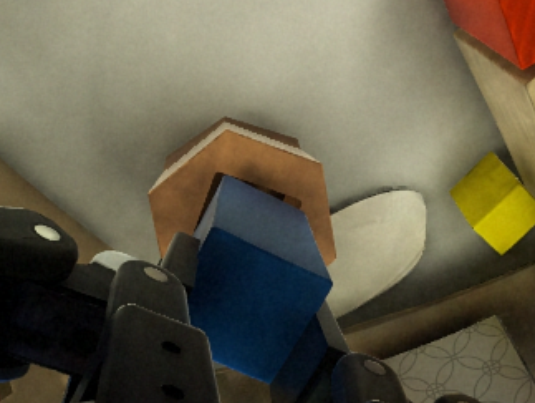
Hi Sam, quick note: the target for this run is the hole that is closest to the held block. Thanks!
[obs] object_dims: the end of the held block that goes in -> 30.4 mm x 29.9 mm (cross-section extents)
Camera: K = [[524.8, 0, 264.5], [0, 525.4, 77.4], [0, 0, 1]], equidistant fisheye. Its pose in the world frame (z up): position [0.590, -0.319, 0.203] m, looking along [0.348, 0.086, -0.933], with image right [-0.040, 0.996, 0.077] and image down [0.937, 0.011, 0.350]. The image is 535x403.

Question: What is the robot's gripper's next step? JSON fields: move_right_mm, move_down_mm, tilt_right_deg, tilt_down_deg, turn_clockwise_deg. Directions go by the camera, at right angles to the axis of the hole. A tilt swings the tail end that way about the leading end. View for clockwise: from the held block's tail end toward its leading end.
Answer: {"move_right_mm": -0.3, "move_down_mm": -0.4, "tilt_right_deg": 3, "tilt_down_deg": -2, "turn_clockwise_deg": -7}
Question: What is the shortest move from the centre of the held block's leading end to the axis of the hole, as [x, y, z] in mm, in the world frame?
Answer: [-0.3, -0.3, -0.1]
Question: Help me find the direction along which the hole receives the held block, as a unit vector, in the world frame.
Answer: [0.38, 0.00, -0.92]
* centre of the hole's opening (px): (244, 229)
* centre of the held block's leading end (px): (245, 232)
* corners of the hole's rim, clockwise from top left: (216, 169), (303, 200), (270, 284), (184, 255)
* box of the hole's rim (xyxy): [184, 169, 303, 284]
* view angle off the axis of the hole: 15°
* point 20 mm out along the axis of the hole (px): (247, 245)
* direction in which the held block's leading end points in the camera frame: [-0.03, 0.00, 1.00]
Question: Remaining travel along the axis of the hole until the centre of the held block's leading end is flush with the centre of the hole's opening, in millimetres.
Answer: Can't tell exactly from nearly end-on: about 0 to 10 mm. A look from the side would help.
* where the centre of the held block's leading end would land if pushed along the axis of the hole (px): (245, 230)
